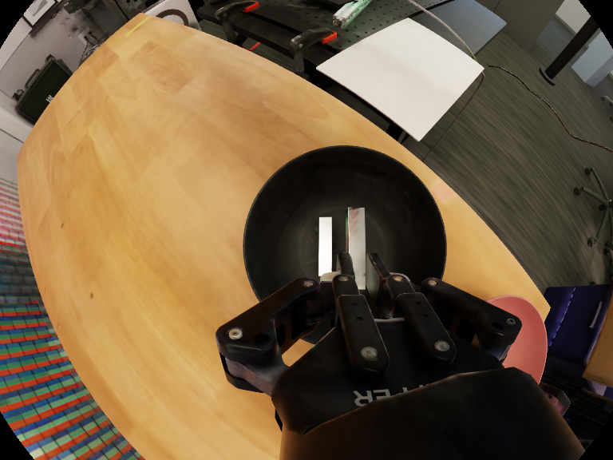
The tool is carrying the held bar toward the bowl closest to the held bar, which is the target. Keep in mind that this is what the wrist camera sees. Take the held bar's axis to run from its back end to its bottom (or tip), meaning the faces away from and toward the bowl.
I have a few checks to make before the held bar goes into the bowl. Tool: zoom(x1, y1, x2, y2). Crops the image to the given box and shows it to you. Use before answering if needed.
zoom(150, 70, 480, 400)
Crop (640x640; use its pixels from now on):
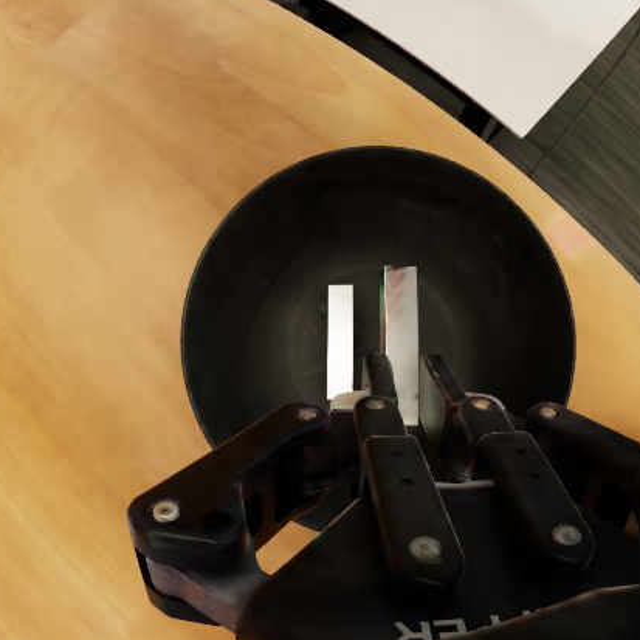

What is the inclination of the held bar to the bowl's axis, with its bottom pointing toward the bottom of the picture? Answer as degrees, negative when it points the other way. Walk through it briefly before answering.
Bottom at (396, 347)
10 mm back along its center line: (401, 344)
If it were straight, that would be at (400, 344)
The difference has a component of 0.4 px toward the bottom of the picture
At about 2.76 px/mm, that's 0.4 / 2.76 = 0.1 mm
Its back end leans asin(0.1 / 10) = 1° that way, so its bottom points toward the top of the picture
So: -1

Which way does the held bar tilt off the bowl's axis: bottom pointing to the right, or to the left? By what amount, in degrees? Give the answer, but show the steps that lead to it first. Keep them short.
Bottom at (396, 347)
10 mm back along its center line: (401, 344)
If it were straight, that would be at (400, 344)
The difference has a component of 0.9 px to the right
At about 2.73 px/mm, that's 0.9 / 2.73 = 0.3 mm
Its back end leans asin(0.3 / 10) = 2° that way, so its bottom points to the left
So: Left, 2°

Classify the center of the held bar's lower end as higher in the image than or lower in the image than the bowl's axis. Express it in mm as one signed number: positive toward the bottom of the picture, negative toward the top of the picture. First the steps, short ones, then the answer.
Bottom at (396, 347), bowl at (388, 332)
Gap along the axis ≈ 9.5 mm
Pushed straight in, it lands at (393, 349)
Its miss has a component of 17.3 px toward the bottom of the picture
Scale that way ≈ 2.48 px/mm
Offset = 17.3 / 2.48 = 7.0 mm
So: +7.0

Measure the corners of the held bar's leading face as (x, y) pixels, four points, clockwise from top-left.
(379, 272), (411, 273), (412, 423), (379, 424)

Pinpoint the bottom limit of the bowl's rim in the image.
(388, 538)

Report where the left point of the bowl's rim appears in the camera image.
(184, 333)

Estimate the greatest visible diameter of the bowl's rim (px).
391 px

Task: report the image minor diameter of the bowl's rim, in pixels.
384 px

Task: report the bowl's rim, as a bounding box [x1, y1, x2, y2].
[186, 149, 573, 538]

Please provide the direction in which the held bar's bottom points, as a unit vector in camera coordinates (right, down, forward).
[0.02, 0.18, 0.98]

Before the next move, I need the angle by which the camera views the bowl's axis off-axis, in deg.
11°
